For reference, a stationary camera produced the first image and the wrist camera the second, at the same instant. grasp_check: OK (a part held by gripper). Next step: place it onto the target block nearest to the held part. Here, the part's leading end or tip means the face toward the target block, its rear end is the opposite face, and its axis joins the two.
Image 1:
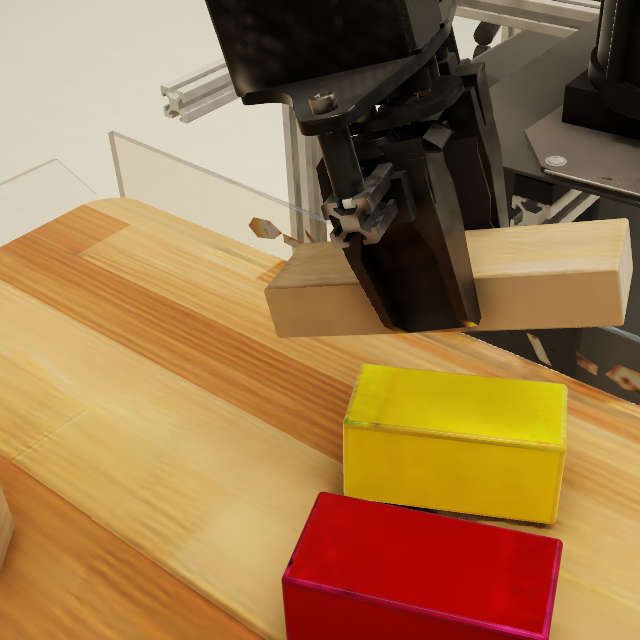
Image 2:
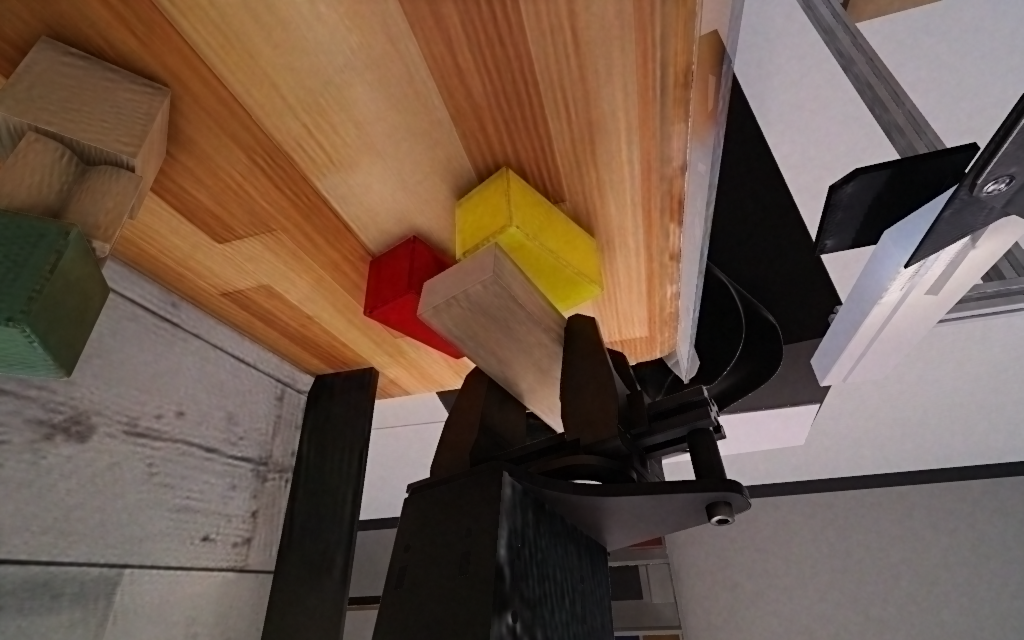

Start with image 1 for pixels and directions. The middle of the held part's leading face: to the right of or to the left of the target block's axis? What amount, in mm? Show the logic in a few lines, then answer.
Leading end at (450, 305), target block at (457, 401)
Gap along the axis ≈ 30.4 mm
Pushed straight on, it lands at (446, 395)
Its miss has a component of 10.8 px to the left
Scale that way ≈ 3.63 px/mm
Offset = 10.8 / 3.63 = 3.0 mm
So: 3.0 mm left
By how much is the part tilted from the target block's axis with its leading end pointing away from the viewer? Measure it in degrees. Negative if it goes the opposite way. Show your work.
Leading end at (450, 305)
10 mm back along its center line: (443, 271)
If it were straight, that would be at (451, 273)
The difference has a component of 2.6 px away from the viewer
At about 2.14 px/mm, that's 2.6 / 2.14 = 1.2 mm
Its rear end leans asin(1.2 / 10) = 7° that way, so its leading end points toward the viewer
So: -7
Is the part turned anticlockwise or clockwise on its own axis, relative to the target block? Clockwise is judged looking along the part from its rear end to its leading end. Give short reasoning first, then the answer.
Across its leading end, its midline runs from (295, 313) to (629, 297)
Matched to the target block, that would run from (290, 321) to (629, 288)
So it's rolled about 6° clockwise
So: clockwise
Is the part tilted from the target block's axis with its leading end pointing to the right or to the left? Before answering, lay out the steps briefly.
Leading end at (450, 305)
10 mm back along its center line: (443, 271)
If it were straight, that would be at (451, 273)
The difference has a component of 8.2 px to the left
At about 3.94 px/mm, that's 8.2 / 3.94 = 2.1 mm
Its rear end leans asin(2.1 / 10) = 12° that way, so its leading end points to the right
So: right
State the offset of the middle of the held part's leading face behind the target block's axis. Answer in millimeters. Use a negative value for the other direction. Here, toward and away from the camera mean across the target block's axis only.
2.7
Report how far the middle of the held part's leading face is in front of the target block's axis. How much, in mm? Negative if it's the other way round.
-2.7
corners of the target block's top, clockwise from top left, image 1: (360, 360), (568, 381), (567, 449), (341, 423)
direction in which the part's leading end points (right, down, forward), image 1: [0.23, 0.87, 0.44]
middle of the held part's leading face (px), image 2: (540, 343)
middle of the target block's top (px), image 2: (535, 278)
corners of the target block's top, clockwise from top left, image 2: (453, 261), (510, 224), (606, 294), (553, 318)
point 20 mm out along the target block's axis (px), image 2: (538, 323)
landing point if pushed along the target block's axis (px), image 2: (534, 273)
